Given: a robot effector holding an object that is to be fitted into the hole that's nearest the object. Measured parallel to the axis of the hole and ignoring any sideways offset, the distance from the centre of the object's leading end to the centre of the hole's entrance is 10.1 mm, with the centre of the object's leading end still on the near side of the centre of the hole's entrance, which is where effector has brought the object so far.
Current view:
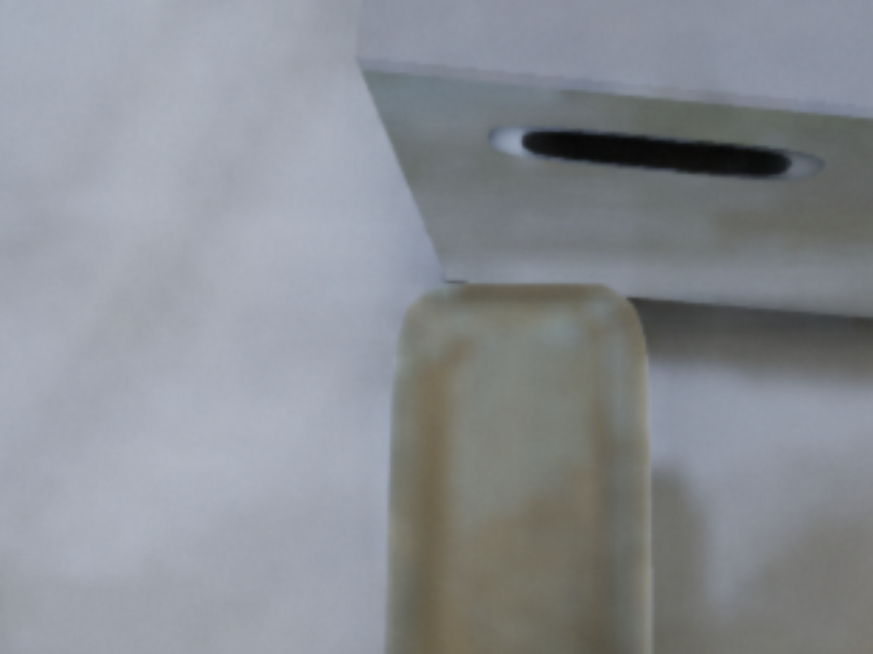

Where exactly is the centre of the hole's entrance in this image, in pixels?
[656, 154]
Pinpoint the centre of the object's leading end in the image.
[522, 284]
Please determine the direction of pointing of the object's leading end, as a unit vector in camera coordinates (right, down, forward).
[0.00, -0.98, 0.17]
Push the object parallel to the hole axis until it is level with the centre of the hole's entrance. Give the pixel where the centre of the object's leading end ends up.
[539, 116]
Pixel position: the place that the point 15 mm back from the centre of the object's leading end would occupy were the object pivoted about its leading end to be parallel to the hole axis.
[498, 547]
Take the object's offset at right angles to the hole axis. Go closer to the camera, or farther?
Farther.
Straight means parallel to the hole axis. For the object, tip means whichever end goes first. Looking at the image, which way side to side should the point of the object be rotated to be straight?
Right
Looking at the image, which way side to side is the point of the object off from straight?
Left
